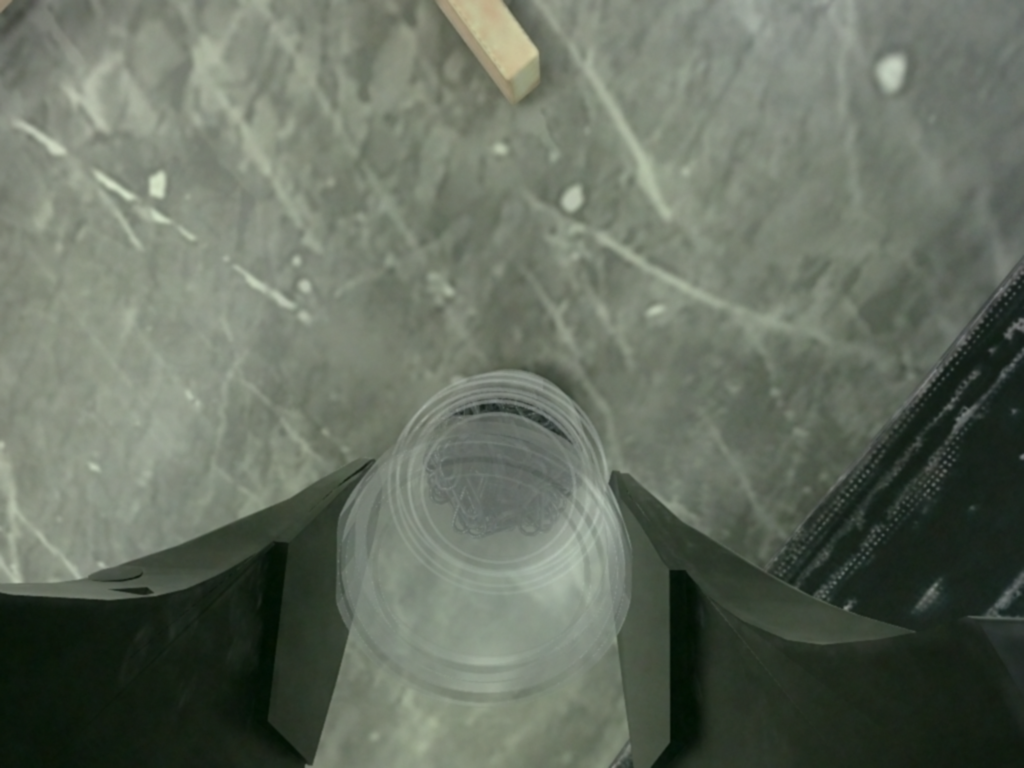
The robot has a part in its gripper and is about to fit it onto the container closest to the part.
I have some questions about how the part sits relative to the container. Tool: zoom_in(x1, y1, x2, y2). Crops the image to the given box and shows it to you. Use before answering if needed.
zoom_in(240, 248, 760, 768)
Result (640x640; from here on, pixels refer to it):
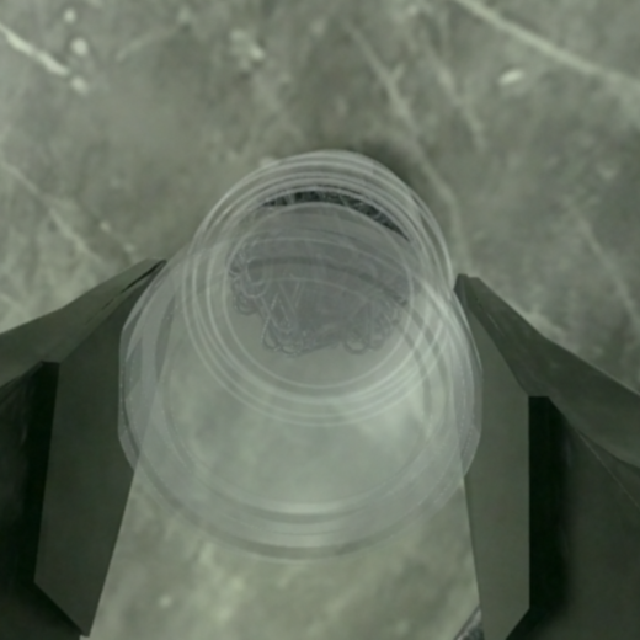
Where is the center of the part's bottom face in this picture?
[302, 369]
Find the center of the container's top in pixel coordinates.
[317, 298]
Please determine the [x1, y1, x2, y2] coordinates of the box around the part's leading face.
[133, 204, 473, 519]
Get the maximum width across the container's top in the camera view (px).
227 px
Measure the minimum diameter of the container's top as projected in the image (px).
216 px
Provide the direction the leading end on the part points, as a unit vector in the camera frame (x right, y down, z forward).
[0.04, -0.21, 0.98]
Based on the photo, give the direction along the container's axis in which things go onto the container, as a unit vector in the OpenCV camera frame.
[0.05, -0.14, 0.99]
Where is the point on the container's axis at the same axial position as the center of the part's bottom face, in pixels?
[303, 357]
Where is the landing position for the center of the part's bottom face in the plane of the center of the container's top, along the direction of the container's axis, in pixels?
[316, 307]
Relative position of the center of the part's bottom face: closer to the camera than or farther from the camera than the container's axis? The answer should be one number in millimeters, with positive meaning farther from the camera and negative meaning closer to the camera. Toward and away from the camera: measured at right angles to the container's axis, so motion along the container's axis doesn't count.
2.1
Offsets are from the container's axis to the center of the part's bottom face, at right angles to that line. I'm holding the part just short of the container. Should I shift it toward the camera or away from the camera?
I should shift it toward the camera.
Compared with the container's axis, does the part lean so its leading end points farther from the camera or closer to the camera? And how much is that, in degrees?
closer, 4 deg
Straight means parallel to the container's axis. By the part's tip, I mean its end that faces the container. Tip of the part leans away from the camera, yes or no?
No
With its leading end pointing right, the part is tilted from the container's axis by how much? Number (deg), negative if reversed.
-1
